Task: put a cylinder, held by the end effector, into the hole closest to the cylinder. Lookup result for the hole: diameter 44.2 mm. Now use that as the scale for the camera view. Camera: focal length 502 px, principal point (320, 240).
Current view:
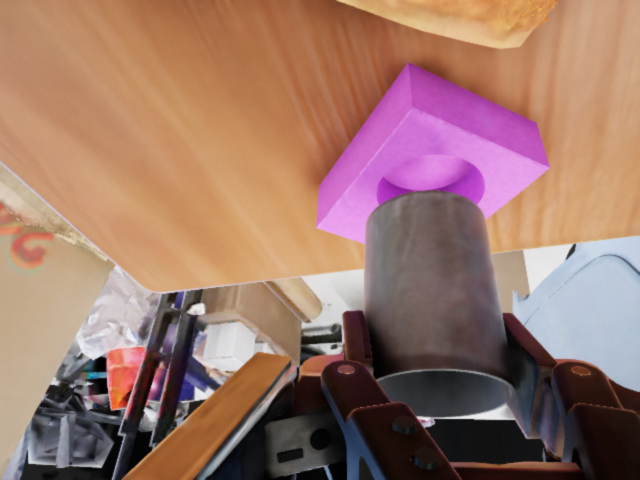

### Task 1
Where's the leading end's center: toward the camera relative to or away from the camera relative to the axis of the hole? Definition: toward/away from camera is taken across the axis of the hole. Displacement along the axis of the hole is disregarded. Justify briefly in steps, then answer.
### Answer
Leading end at (424, 228), hole at (429, 193)
Gap along the axis ≈ 28.2 mm
Pushed straight in, it lands at (419, 171)
Its miss has a component of 22.5 px toward the camera
Scale that way ≈ 1.65 px/mm
Offset = 22.5 / 1.65 = 13.6 mm
Final answer: Toward

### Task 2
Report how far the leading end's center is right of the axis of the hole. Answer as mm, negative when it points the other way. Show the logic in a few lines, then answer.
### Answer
Leading end at (424, 228), hole at (429, 193)
Gap along the axis ≈ 28.2 mm
Pushed straight in, it lands at (419, 171)
Its miss has a component of 8.6 px left
Scale that way ≈ 2.52 px/mm
Offset = 8.6 / 2.52 = 3.4 mm
Final answer: -3.4

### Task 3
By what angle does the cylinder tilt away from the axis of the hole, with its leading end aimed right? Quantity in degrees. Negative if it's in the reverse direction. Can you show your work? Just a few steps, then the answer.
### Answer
Leading end at (424, 228)
50 mm back along its center line: (434, 358)
If it were straight, that would be at (435, 357)
The difference has a component of 1.7 px left
At about 3.34 px/mm, that's 1.7 / 3.34 = 0.5 mm
Its back end leans asin(0.5 / 50) = 1° that way, so its leading end points right
Final answer: 1

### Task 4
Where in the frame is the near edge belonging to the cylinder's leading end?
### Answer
(419, 189)

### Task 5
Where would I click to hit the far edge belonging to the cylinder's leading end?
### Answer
(427, 259)

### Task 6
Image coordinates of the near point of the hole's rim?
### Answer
(426, 155)

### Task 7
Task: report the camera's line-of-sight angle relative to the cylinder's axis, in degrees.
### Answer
54°

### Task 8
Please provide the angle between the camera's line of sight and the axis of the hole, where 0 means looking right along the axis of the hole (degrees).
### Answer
49°

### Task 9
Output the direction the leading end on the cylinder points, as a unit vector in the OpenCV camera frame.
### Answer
[0.06, -0.82, 0.57]

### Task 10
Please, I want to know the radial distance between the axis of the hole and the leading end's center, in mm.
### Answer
14.0 mm
